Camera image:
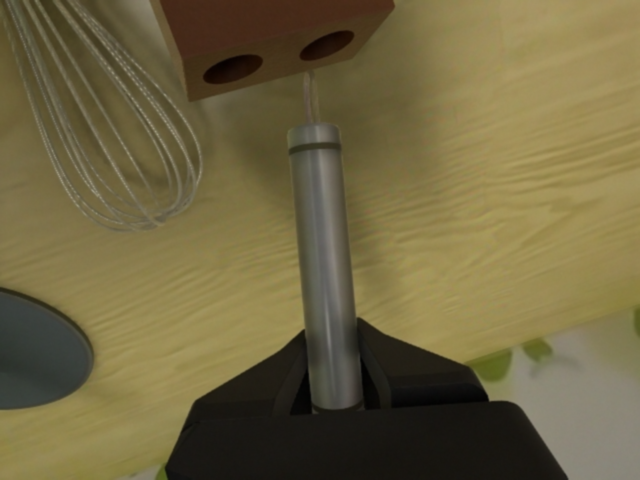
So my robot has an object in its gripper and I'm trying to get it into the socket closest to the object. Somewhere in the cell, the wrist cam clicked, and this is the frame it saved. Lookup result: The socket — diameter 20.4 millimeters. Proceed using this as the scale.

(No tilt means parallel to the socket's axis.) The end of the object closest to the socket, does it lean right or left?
It leans right.
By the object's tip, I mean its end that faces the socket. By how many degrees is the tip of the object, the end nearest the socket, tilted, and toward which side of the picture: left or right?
13.9° to the right
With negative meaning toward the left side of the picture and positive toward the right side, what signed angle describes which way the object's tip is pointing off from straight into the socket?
+13.9°
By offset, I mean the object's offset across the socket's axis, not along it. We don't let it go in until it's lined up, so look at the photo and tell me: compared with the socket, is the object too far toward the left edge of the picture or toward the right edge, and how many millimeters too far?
Toward the left edge, 9 mm
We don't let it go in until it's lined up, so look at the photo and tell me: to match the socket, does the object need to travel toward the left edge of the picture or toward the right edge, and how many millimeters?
Toward the right edge, 9 mm
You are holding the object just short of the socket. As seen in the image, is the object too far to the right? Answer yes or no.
No
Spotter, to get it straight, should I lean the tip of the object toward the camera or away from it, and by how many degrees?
Toward the camera, 6.9°
